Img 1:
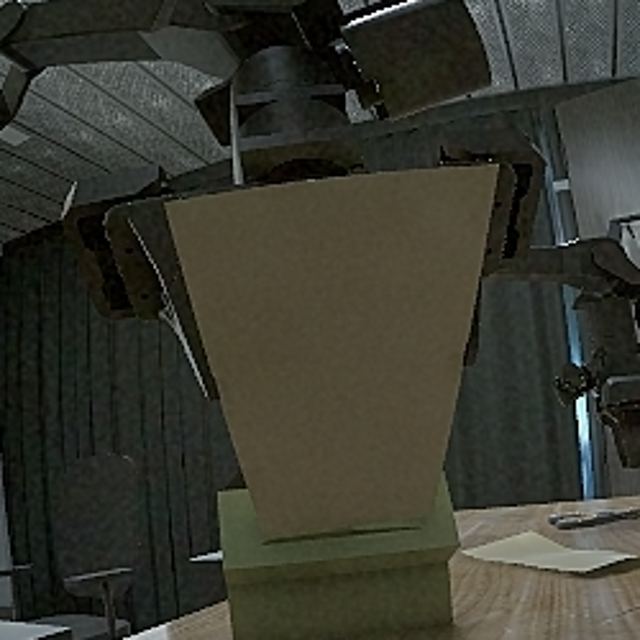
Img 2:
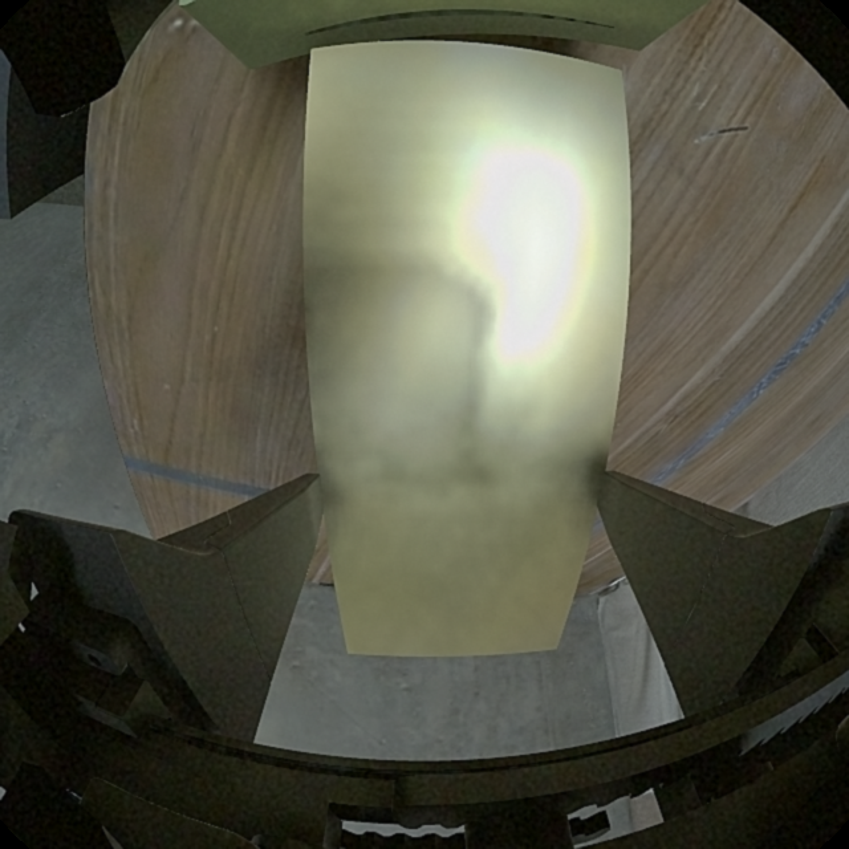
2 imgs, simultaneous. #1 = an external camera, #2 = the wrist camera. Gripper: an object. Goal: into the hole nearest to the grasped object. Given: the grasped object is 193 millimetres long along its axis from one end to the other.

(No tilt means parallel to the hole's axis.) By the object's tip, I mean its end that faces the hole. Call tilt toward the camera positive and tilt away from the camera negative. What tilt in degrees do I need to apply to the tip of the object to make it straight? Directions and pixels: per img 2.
+5.2°
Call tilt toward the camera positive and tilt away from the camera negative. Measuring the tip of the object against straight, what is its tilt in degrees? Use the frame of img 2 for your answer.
-5.2°
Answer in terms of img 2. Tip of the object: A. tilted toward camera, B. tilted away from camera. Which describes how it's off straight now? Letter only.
B
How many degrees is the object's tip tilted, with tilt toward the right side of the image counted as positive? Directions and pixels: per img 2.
5.8°
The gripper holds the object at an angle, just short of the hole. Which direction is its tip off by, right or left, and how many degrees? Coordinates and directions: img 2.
Right, 5.8 degrees
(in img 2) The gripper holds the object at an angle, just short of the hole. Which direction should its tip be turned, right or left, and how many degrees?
Left, 5.8 degrees
